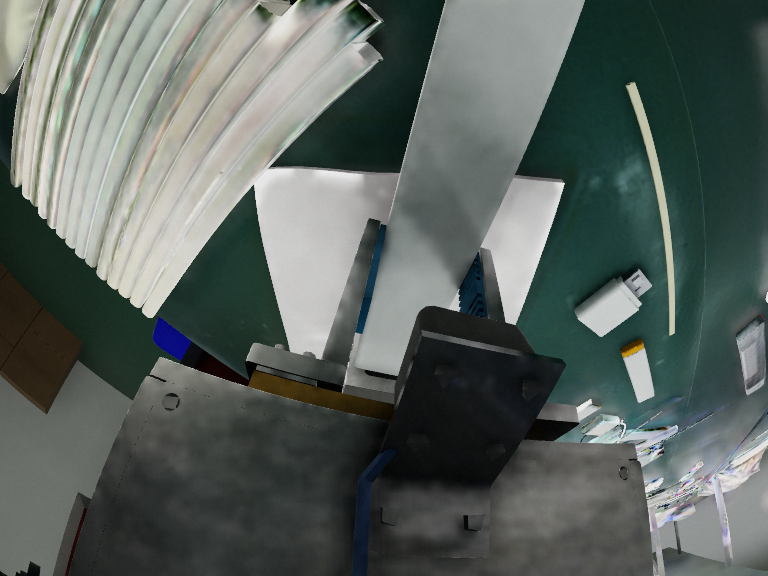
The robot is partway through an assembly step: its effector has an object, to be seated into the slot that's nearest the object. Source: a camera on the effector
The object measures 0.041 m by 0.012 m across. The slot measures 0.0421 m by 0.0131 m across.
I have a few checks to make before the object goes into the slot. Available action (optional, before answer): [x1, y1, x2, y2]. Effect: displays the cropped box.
[240, 140, 530, 430]
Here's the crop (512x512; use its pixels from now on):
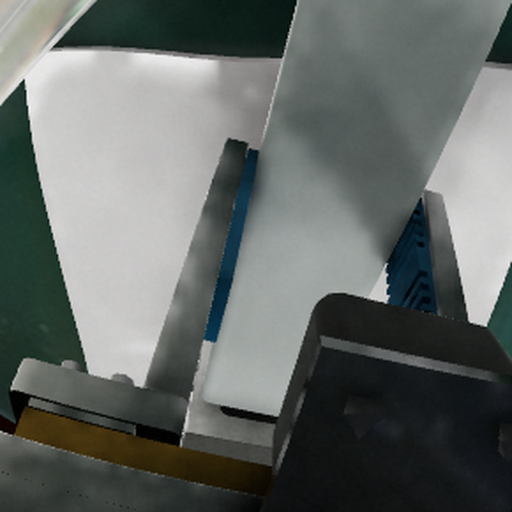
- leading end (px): [253, 398]
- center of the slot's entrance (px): [273, 409]
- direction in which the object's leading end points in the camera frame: [-0.19, 0.66, 0.72]
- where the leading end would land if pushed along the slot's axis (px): [251, 402]
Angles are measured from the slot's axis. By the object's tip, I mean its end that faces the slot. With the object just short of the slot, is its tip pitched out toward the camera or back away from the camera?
Back away from the camera
